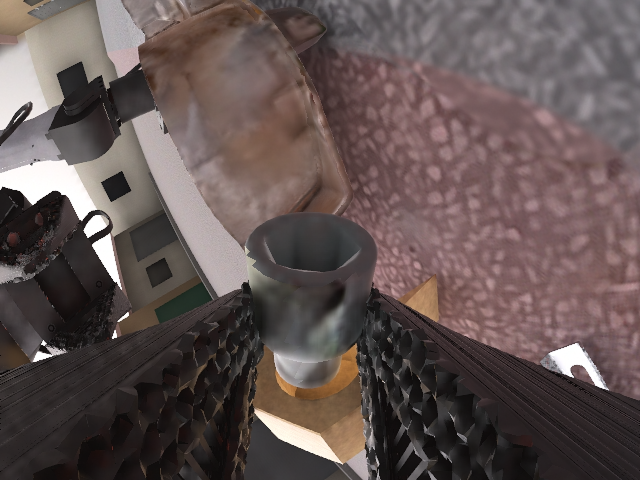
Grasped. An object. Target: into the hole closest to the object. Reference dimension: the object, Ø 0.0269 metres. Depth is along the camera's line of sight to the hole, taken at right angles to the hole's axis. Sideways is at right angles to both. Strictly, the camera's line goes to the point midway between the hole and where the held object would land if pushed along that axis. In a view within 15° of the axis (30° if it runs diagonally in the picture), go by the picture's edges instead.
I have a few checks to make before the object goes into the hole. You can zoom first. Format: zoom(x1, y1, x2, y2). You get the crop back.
zoom(140, 130, 490, 480)
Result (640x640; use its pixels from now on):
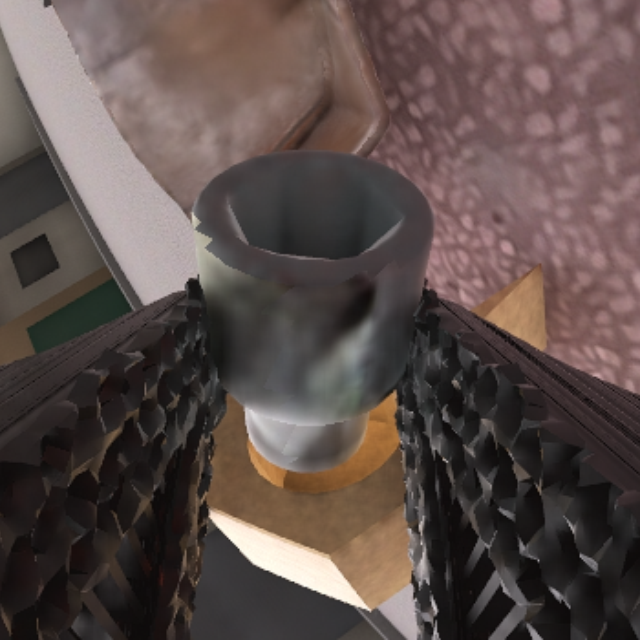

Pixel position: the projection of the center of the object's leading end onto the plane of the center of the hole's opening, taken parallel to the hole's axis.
(326, 460)

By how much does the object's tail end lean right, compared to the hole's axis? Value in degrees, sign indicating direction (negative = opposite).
+15.8

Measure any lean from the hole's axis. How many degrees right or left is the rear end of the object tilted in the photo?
15.8° right.

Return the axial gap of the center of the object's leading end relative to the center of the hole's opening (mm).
11.0

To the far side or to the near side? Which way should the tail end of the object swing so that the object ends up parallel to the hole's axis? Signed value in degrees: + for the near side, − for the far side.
-12.4

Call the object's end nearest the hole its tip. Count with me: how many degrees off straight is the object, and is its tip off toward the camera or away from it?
12.4 degrees, away from the camera.

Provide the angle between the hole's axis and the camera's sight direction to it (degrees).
42.5

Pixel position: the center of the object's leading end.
(306, 423)

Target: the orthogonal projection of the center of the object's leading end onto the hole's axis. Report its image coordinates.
(307, 385)

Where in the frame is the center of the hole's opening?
(325, 422)

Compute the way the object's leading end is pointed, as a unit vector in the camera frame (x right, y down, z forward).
[-0.05, 0.85, 0.53]

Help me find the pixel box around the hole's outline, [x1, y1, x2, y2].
[247, 363, 408, 493]

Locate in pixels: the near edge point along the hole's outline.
(357, 482)

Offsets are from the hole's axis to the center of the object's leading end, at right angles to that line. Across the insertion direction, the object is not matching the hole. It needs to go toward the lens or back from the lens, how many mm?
Back from the lens, 8.5 mm.

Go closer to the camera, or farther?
Farther.
